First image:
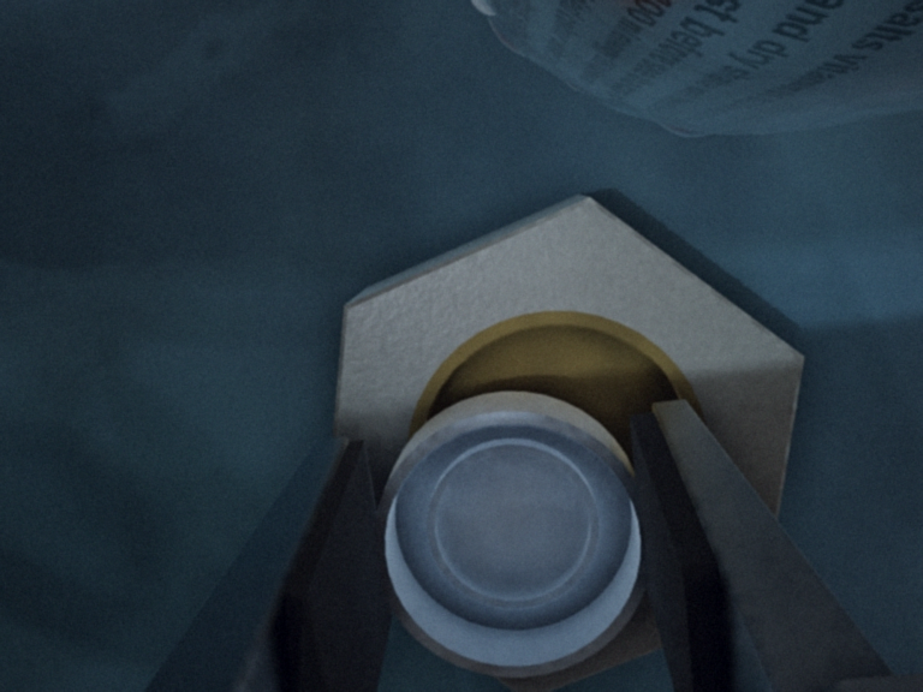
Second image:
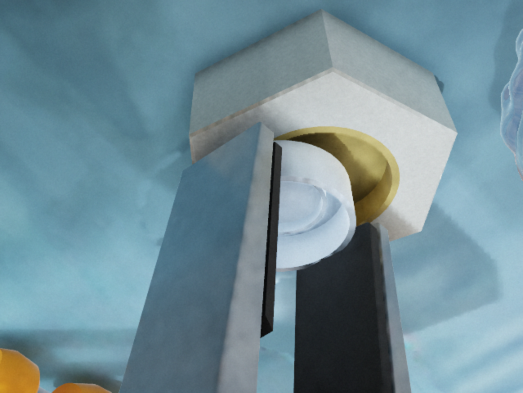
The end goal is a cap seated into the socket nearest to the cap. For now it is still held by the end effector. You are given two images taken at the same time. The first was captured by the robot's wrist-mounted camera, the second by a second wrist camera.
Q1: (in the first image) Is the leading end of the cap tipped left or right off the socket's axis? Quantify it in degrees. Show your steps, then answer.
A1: Leading end at [512, 514]
10 mm back along its center line: [512, 541]
If it were straight, that would be at [513, 540]
The difference has a component of 1.3 px left
At about 8.07 px/mm, that's 1.3 / 8.07 = 0.2 mm
Its rear end leans asin(0.2 / 10) = 1° that way, so its leading end points right
Answer: 1° right

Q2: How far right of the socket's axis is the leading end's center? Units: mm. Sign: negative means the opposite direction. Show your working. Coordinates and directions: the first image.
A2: Leading end at [512, 514], socket at [557, 460]
Gap along the axis ≈ 0.7 mm
Pushed straight in, it lands at [512, 512]
Its miss has a component of 49.1 px left
Scale that way ≈ 7.5 px/mm
Offset = 49.1 / 7.5 = 6.5 mm
Answer: -6.5

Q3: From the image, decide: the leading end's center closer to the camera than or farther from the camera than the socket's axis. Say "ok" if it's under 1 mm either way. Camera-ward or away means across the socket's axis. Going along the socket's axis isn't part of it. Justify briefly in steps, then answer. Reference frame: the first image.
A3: The first image: leading end at [512, 514], socket at [557, 460]
The second image: leading end at [279, 190], socket at [317, 189]
Let g be the gap along the axis, d the offset away from the first image's camera, and s the offset to the right in the first image
s ≈ -6.5 mm
In the first image it looks 6.0 mm out along the axis: 0.27 g + 0.96 d + 0.08 s = 6.0
In the second image it looks -0.9 mm out along the axis: 0.73 g + 0.36 d + 0.58 s = -0.9
Solving: g = 0.7 mm, d = 6.6 mm
Answer: farther

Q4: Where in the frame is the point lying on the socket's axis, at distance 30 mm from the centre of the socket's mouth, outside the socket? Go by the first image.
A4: [571, 538]

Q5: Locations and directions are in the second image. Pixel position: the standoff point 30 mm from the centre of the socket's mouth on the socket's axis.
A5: [330, 293]

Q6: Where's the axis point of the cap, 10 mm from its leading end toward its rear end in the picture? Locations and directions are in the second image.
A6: [281, 221]

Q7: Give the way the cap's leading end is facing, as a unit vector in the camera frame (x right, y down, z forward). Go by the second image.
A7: [-0.01, -0.73, 0.68]

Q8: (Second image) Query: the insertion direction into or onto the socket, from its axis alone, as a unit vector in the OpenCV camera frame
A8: [-0.02, -0.74, 0.68]

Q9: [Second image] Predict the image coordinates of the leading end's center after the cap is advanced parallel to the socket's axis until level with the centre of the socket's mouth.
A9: [279, 188]
